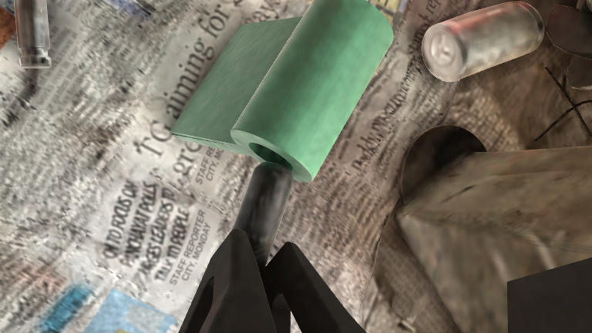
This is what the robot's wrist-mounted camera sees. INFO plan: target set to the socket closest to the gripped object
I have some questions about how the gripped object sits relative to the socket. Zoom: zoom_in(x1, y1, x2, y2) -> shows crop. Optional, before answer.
zoom_in(150, 120, 300, 270)
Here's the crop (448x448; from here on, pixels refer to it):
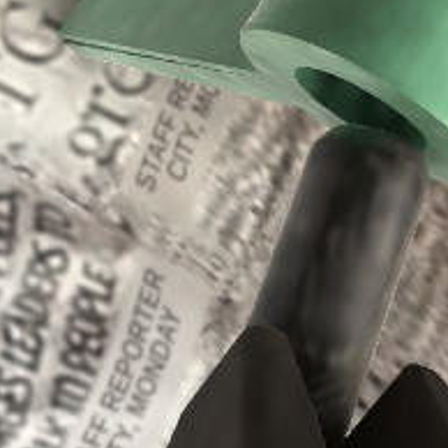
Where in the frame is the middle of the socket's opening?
(361, 110)
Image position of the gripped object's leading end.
(377, 146)
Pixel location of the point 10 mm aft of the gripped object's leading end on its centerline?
(346, 234)
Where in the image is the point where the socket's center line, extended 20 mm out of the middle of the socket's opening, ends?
(257, 282)
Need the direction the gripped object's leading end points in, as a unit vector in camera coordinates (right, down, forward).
[0.30, -0.88, 0.36]
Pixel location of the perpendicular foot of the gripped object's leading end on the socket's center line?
(355, 120)
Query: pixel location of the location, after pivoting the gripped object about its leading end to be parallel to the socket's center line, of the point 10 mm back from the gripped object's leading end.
(327, 229)
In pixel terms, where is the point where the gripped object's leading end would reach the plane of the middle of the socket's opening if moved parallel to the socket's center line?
(383, 136)
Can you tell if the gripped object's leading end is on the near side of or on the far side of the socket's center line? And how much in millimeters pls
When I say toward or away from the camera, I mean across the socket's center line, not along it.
4.5 mm to the far side
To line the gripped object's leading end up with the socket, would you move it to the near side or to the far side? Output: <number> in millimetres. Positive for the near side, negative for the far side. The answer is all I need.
4.5
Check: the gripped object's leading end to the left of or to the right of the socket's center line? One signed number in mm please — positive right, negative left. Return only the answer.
3.2
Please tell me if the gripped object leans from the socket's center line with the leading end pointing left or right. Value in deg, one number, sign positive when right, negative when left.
-11
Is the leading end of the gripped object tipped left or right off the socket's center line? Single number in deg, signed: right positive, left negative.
-11
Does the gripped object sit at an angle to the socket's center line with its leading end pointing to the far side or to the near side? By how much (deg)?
8° to the far side
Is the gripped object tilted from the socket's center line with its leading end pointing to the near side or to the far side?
far side
